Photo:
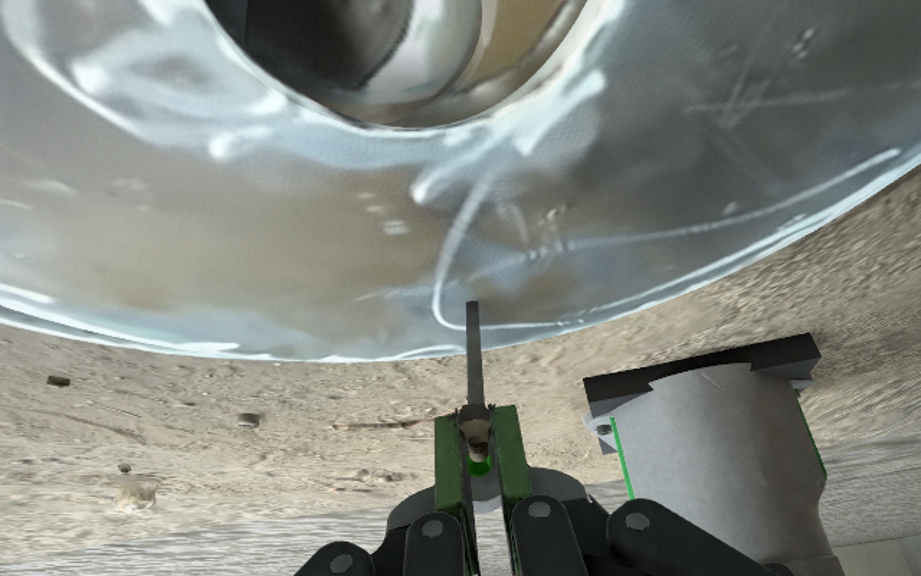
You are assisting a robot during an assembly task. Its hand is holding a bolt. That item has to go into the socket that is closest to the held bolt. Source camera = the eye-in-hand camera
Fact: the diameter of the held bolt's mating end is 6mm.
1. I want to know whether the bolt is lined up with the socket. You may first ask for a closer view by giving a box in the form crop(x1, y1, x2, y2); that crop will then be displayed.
crop(410, 400, 560, 550)
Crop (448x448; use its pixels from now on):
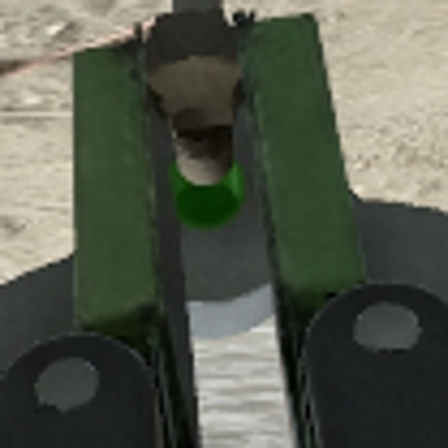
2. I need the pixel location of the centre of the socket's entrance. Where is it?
(204, 187)
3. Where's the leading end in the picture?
(205, 159)
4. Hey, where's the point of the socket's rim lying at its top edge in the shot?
(204, 150)
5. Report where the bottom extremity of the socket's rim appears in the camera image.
(205, 225)
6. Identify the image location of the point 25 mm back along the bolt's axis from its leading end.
(193, 57)
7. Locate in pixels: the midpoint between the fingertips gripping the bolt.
(201, 121)
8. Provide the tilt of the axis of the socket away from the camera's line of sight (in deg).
12°
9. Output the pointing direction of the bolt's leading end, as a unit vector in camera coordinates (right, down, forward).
[0.07, 0.62, 0.78]
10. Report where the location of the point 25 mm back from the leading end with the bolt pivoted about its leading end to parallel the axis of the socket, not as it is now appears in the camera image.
(201, 94)
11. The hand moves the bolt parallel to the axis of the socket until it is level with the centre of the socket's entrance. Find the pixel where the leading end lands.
(208, 207)
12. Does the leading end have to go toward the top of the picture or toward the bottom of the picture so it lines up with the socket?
up
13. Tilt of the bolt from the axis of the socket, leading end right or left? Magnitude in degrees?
right, 2°
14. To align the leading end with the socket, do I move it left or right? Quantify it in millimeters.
left, 0.4 mm
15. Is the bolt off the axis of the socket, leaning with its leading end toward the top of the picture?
no
